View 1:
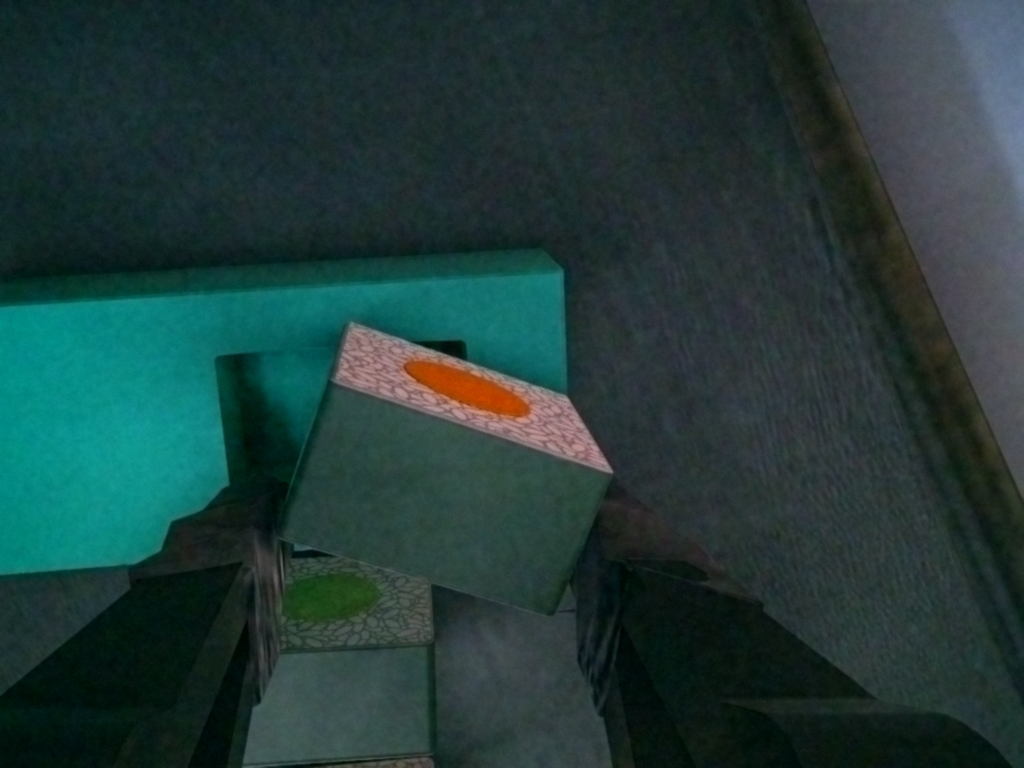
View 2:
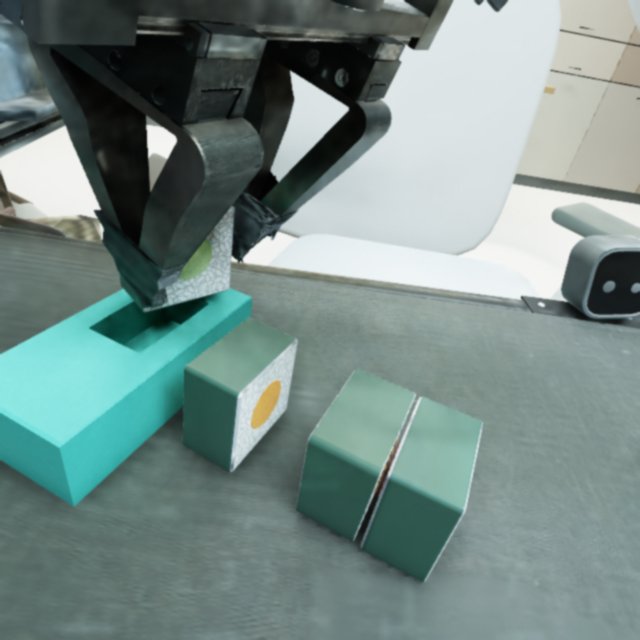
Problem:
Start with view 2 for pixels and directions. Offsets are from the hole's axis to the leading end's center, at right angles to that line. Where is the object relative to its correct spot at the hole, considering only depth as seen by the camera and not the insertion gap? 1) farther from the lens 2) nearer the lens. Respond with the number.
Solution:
1
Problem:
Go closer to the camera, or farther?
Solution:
Closer.
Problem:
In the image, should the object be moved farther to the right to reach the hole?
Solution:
No
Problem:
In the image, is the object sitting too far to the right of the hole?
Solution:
Yes
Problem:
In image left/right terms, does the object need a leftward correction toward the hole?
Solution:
Yes
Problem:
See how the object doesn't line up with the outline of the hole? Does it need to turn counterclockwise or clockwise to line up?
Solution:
counterclockwise
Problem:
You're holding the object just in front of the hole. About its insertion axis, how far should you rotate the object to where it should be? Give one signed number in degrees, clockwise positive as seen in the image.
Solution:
-23°
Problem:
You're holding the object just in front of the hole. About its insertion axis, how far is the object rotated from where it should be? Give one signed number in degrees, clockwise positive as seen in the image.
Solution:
+23°
